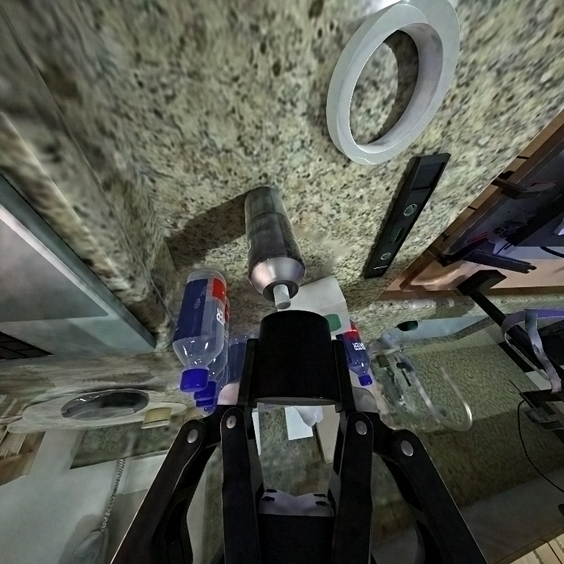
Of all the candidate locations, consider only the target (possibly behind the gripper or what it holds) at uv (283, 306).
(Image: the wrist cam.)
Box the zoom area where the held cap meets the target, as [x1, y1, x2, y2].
[240, 280, 370, 410]
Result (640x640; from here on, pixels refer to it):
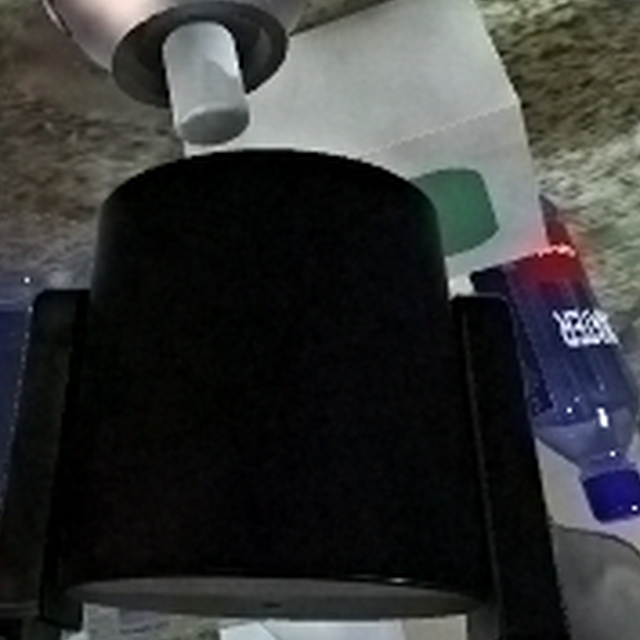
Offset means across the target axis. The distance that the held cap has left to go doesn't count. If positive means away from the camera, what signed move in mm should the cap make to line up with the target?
-6 mm
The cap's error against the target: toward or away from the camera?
Away
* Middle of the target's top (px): (214, 129)
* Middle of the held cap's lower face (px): (266, 231)
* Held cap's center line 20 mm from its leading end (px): (268, 367)
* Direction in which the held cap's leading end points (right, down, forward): [0.03, -0.78, 0.62]
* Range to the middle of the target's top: 14.0 cm
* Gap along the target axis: 16 mm
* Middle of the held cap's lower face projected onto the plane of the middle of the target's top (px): (247, 144)
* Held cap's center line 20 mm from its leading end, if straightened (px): (295, 365)
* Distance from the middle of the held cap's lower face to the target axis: 8 mm
